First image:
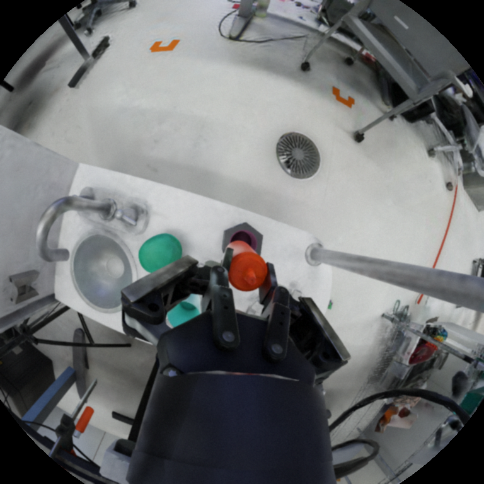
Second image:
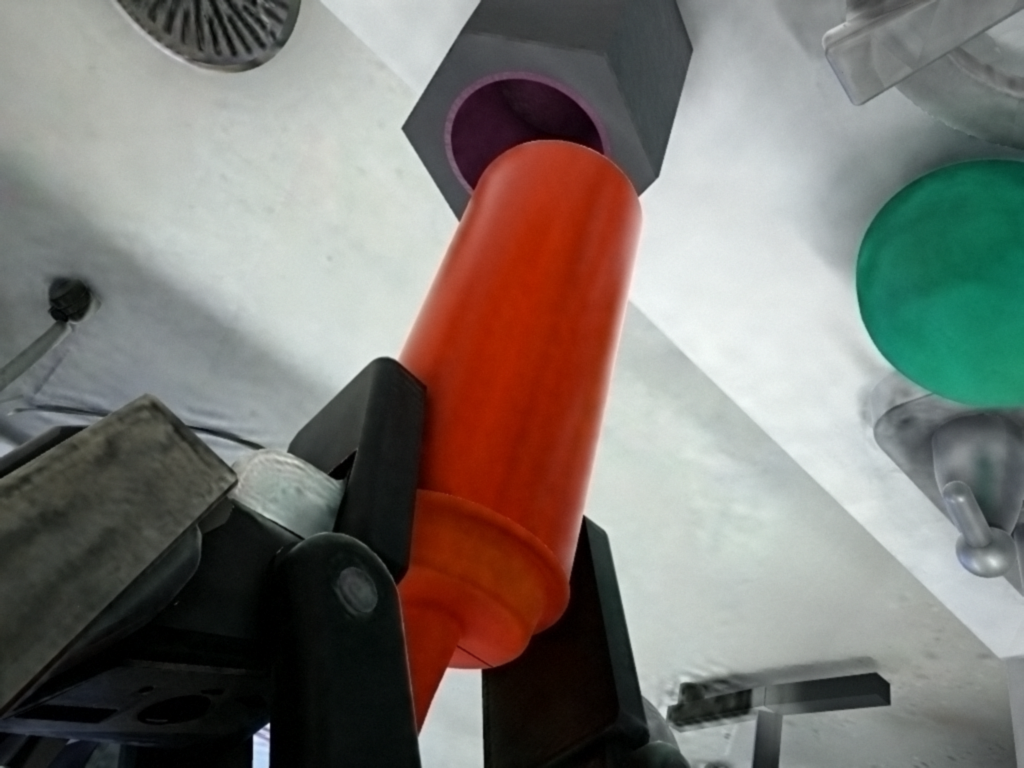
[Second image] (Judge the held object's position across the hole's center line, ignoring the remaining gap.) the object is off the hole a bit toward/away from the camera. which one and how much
toward, 9 mm
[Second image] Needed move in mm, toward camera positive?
-9 mm
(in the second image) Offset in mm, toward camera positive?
9 mm
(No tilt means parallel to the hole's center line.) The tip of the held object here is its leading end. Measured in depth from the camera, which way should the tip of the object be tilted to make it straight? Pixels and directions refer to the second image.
Toward the camera
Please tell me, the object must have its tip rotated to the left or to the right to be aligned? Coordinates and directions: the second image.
To the right.
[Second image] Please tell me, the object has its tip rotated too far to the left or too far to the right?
Too far to the left.
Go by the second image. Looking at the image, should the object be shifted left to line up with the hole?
Yes
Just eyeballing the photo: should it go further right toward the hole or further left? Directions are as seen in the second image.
It should go further left.
